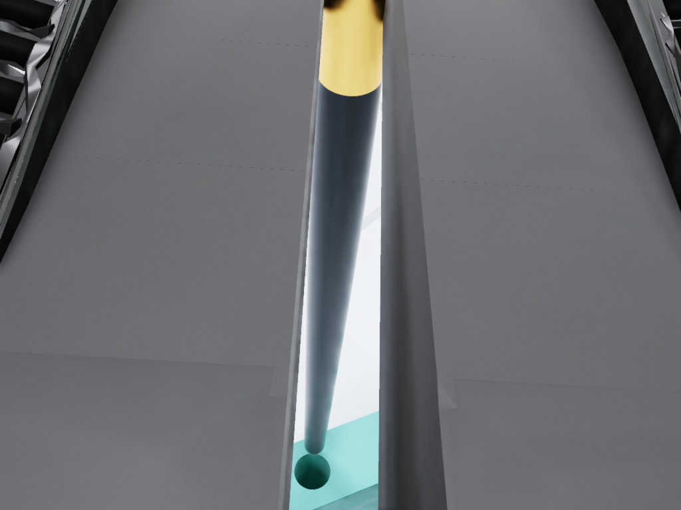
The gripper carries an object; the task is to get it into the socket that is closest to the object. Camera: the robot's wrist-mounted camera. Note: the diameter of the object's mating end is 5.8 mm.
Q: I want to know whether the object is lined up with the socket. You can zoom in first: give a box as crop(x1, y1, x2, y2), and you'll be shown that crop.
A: crop(240, 370, 370, 500)
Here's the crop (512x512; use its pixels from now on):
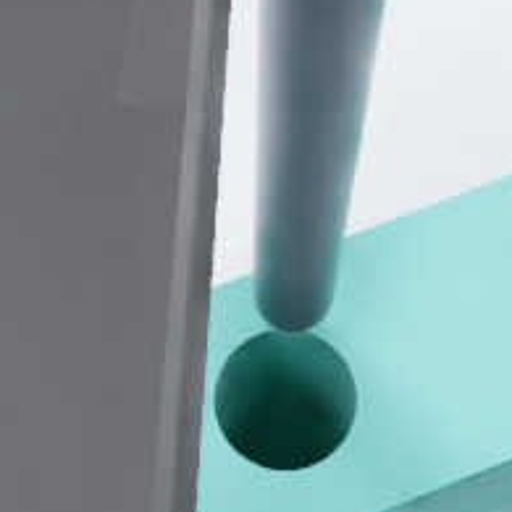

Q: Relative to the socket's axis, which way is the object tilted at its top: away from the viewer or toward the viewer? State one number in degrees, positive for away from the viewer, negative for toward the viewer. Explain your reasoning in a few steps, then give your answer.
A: If it were straight, the object would be seen about 17° from end-on
It's seen about 22° from end-on
Its top leans 22 - 17 = 5° away from the viewer, so its lower end points toward the viewer
Final answer: 5

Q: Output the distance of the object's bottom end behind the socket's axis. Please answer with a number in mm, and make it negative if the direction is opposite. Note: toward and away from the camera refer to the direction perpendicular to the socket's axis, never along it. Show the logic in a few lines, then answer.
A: Lower end at (292, 307), socket at (285, 399)
Gap along the axis ≈ 3.0 mm
Pushed straight in, it lands at (290, 323)
Its miss has a component of 75.9 px away from the viewer
Scale that way ≈ 17.33 px/mm
Offset = 75.9 / 17.33 = 4.4 mm
Final answer: 4.4

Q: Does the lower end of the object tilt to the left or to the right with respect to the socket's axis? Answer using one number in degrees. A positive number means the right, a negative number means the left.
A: 1
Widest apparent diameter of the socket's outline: 143 px
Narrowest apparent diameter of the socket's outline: 141 px
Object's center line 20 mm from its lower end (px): (306, 157)
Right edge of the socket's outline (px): (356, 408)
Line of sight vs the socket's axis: 16°
